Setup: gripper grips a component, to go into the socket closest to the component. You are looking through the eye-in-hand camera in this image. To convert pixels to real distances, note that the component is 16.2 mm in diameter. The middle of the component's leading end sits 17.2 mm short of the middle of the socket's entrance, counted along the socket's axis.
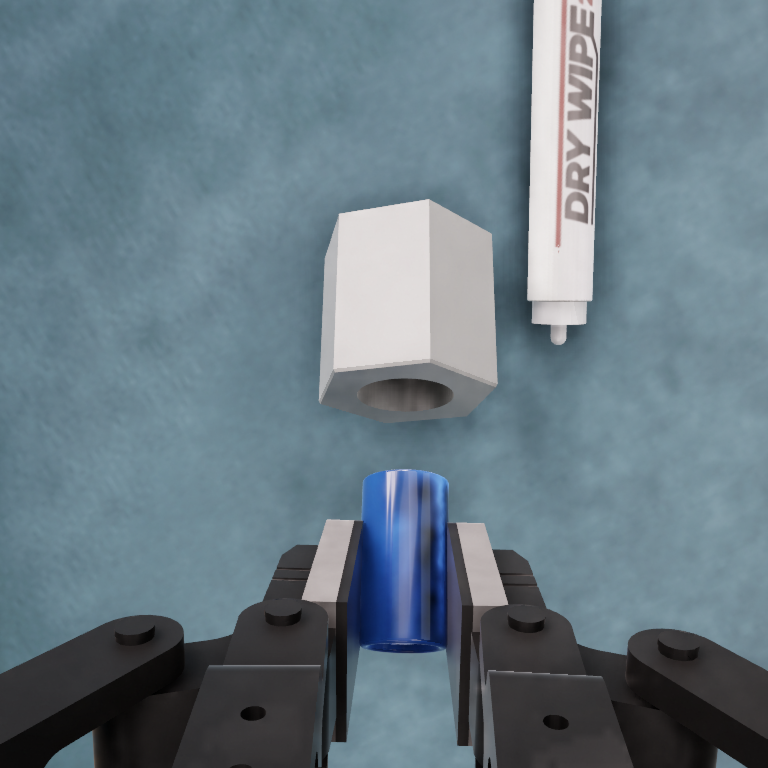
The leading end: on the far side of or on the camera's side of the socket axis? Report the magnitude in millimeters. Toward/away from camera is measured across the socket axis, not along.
0.5 mm to the far side

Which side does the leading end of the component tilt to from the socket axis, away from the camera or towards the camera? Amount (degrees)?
3.6° away

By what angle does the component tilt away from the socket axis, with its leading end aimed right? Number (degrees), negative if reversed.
0.6

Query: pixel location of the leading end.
(405, 482)

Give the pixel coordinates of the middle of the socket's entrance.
(405, 395)

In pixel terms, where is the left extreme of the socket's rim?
(357, 395)

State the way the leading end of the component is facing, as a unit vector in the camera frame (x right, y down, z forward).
[0.02, -0.91, 0.41]

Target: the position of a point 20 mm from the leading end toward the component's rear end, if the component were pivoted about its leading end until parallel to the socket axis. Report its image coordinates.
(405, 590)

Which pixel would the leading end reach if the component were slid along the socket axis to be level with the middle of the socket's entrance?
(405, 396)
